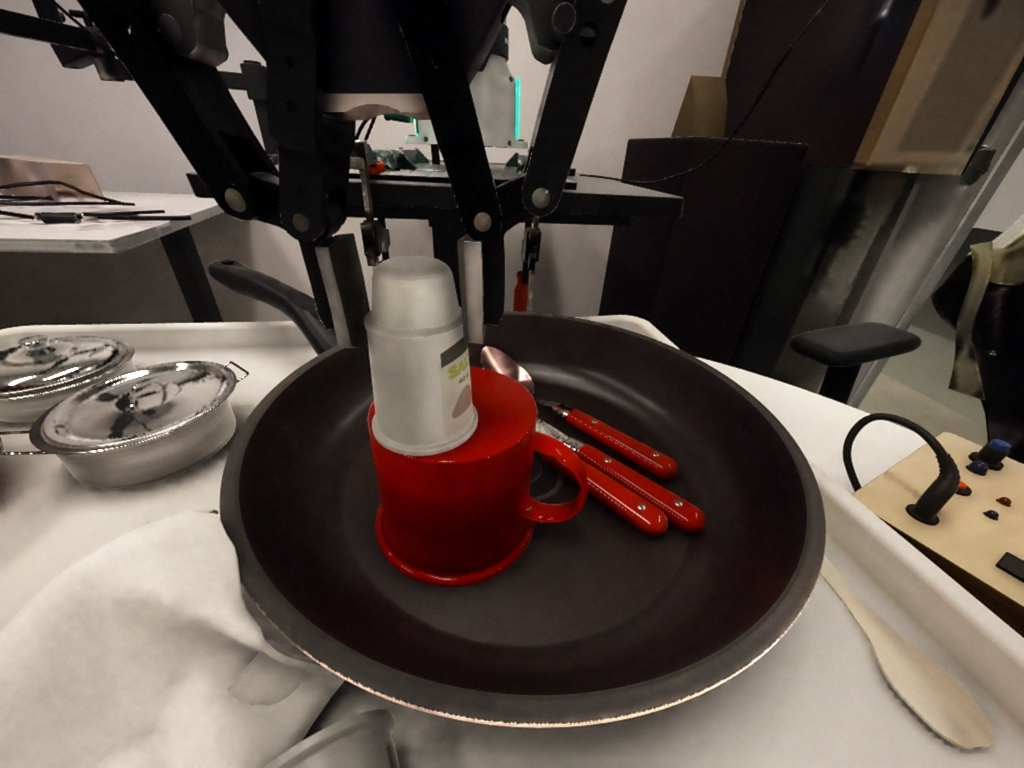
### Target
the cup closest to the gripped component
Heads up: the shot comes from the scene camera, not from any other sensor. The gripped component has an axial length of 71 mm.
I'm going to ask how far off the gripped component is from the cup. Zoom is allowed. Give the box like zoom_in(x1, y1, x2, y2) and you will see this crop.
zoom_in(150, 240, 650, 740)
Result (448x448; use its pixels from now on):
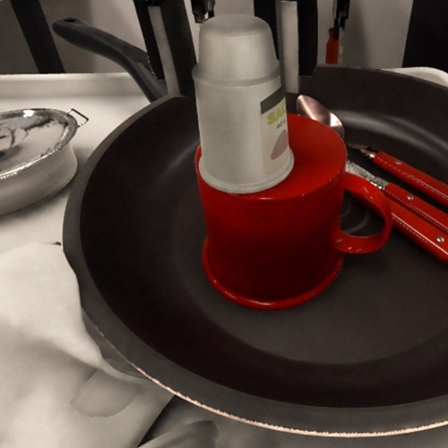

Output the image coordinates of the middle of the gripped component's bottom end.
(247,162)

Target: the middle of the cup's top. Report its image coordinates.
(273,148)

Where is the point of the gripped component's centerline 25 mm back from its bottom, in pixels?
(243,120)

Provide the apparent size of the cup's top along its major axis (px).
153

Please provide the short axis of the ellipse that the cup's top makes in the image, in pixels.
87

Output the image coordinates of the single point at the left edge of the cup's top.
(194,153)

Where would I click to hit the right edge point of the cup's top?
(345,143)

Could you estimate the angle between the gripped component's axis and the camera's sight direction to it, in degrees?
53

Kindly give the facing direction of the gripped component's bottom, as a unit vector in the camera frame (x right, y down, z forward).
[-0.04, 0.85, 0.53]

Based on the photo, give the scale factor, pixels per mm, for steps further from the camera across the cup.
1.0

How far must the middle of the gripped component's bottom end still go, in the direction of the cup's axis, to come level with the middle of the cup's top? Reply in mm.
0.4 mm

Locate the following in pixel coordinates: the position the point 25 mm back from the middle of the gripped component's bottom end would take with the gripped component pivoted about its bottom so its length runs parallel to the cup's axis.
(244,119)

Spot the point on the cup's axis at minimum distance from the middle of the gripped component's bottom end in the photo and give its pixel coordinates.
(273,147)

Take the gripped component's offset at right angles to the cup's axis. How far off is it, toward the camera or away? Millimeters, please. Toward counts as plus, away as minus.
+11.9 mm

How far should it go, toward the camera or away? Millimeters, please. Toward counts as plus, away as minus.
-11.9 mm

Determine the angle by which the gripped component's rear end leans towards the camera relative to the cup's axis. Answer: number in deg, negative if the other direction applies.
+1

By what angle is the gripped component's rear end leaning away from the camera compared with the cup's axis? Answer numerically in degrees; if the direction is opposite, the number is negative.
-1

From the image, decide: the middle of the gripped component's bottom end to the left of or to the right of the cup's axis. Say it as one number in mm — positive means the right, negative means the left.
-13.6

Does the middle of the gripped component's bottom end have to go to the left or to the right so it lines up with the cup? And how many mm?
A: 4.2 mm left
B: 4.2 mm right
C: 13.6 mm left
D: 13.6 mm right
D
